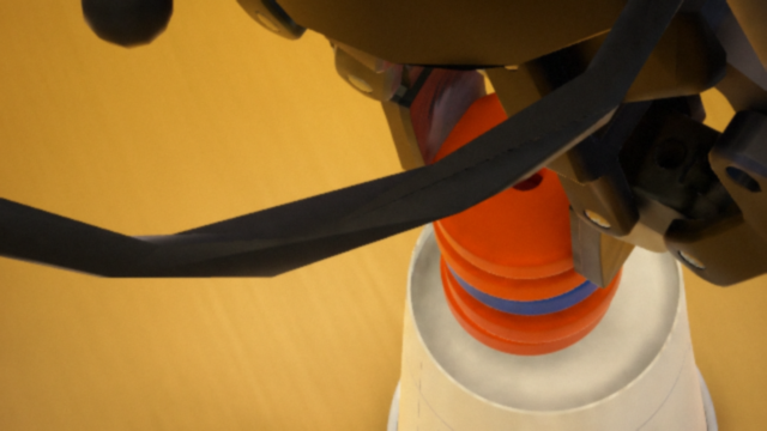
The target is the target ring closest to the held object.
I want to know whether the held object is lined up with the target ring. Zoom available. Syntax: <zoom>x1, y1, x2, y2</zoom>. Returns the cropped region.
<zoom>310, 40, 670, 400</zoom>
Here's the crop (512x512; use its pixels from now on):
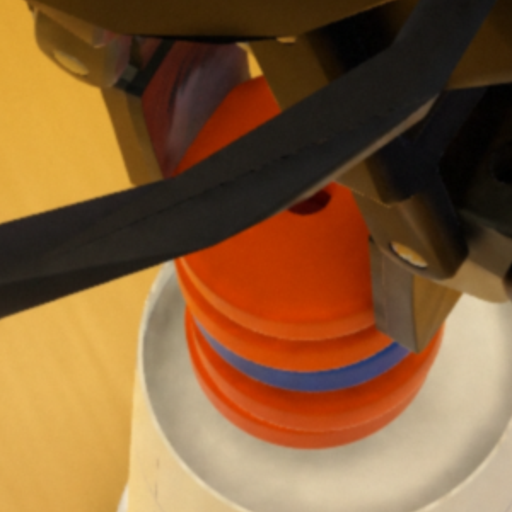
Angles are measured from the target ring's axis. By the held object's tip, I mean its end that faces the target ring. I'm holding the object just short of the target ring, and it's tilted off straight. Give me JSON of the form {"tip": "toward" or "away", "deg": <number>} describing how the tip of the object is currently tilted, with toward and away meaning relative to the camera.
{"tip": "away", "deg": 4}
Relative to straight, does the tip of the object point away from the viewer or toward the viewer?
away
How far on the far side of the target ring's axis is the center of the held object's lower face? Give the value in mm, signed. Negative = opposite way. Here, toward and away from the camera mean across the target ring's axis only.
-0.1
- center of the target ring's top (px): (304, 224)
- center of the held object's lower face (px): (309, 215)
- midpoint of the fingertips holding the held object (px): (315, 208)
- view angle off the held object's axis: 22 degrees
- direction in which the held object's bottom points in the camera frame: [0.13, 0.36, 0.92]
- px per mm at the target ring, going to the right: 7.2
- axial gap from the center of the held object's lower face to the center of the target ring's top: 2.8 mm
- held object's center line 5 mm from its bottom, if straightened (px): (308, 199)
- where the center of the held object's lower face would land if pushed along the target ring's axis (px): (309, 224)
